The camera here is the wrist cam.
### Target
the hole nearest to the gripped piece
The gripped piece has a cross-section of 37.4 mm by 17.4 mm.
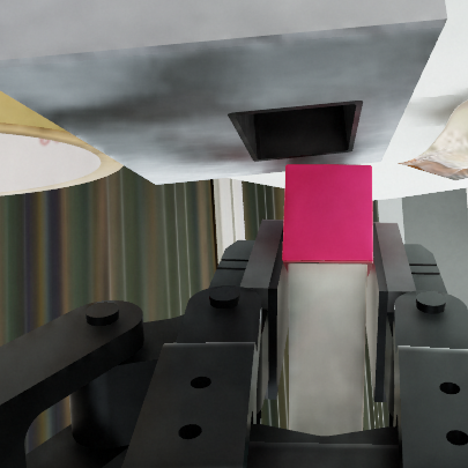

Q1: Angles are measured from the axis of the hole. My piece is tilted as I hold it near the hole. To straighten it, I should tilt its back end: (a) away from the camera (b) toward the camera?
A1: a
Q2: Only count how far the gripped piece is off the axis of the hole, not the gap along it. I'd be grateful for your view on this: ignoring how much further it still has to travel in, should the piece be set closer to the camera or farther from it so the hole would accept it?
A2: closer
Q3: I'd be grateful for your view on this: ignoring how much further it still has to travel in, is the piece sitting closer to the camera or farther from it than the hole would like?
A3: farther
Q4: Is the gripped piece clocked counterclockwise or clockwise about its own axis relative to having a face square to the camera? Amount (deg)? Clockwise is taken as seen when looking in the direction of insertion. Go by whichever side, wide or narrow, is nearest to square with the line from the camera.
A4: counterclockwise, 1 degree
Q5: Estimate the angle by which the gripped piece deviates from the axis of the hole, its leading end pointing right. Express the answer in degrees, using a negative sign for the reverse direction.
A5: 6
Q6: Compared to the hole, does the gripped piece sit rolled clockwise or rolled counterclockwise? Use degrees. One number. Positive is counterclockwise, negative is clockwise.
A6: 1
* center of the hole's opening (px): (299, 135)
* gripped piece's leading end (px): (329, 188)
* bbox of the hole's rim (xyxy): [234, 103, 356, 159]
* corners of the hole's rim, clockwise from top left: (234, 115), (356, 103), (348, 150), (257, 159)
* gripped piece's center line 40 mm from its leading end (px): (327, 376)
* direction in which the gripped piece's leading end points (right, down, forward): [0.01, -0.94, 0.33]
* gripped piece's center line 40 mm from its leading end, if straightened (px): (349, 373)
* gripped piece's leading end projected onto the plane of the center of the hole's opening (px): (326, 157)
